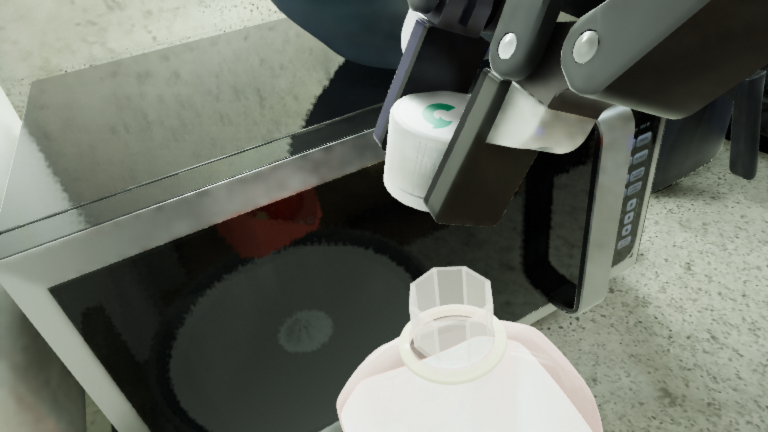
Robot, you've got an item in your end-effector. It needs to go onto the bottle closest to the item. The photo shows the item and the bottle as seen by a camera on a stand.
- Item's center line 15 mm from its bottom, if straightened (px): (435, 137)
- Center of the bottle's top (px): (450, 294)

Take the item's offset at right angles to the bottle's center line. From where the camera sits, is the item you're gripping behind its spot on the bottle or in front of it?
Behind
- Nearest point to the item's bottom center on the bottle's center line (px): (445, 222)
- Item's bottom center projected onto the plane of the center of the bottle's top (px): (443, 252)
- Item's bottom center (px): (438, 183)
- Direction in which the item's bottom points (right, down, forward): [-0.04, 0.77, 0.64]

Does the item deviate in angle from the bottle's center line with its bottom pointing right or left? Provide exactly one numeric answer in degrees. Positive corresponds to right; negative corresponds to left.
-10

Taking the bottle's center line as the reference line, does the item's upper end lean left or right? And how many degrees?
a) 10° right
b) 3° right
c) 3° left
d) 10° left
a

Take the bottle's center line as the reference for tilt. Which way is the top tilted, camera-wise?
Toward the camera.

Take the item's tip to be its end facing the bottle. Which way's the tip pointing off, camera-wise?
Away from the camera.

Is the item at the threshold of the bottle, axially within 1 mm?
No
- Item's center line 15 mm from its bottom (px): (444, 138)
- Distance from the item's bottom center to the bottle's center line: 19.0 mm
